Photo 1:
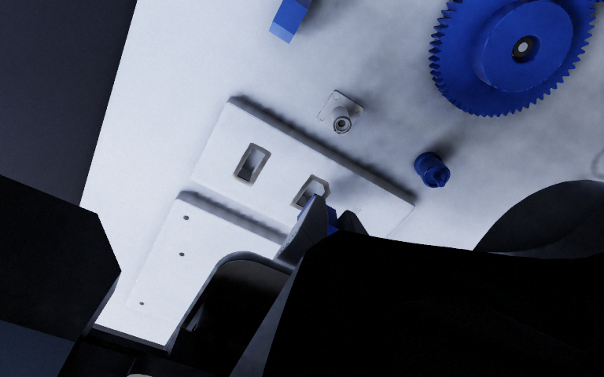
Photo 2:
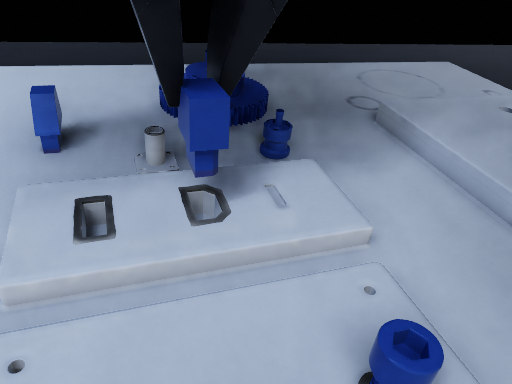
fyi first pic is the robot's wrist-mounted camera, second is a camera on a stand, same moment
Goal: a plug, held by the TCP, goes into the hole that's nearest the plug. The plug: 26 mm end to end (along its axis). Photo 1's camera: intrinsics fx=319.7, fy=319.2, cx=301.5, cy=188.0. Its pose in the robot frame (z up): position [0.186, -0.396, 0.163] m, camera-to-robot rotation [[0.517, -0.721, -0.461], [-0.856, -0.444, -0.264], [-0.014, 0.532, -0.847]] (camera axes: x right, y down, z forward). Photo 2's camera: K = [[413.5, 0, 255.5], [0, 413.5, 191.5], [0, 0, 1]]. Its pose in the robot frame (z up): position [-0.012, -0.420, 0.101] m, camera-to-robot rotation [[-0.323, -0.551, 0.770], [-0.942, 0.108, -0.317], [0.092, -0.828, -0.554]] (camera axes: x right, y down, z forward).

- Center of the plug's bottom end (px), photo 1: [312, 208]
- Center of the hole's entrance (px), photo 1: [311, 195]
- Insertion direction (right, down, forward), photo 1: [0.01, -0.53, 0.85]
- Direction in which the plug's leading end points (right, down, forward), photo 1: [-0.01, -0.48, 0.88]
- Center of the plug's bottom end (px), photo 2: [202, 165]
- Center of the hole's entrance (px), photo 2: [205, 203]
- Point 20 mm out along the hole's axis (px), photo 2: [206, 153]
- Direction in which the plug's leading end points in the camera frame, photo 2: [-0.06, 0.86, 0.50]
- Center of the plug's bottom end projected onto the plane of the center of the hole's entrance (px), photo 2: [201, 200]
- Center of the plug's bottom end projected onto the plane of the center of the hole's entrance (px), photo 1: [311, 192]
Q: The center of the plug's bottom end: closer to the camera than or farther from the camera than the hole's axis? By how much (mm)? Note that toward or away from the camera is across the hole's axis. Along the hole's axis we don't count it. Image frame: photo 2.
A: Farther, 1.4 mm
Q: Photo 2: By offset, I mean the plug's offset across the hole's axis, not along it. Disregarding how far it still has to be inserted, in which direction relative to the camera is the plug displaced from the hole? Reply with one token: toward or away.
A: away
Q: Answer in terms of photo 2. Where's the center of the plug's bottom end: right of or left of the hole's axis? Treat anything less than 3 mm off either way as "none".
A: none
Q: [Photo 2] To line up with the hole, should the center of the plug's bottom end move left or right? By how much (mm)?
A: Right, 1.5 mm
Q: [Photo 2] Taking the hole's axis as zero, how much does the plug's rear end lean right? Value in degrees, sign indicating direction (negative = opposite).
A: -1.2
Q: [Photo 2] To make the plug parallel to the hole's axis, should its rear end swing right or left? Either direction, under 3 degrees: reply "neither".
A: neither
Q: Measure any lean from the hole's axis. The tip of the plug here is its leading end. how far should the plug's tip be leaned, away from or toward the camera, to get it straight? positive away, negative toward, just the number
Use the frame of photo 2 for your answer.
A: +3.6°
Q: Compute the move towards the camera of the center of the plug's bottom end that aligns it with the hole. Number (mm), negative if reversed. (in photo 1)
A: -2.0
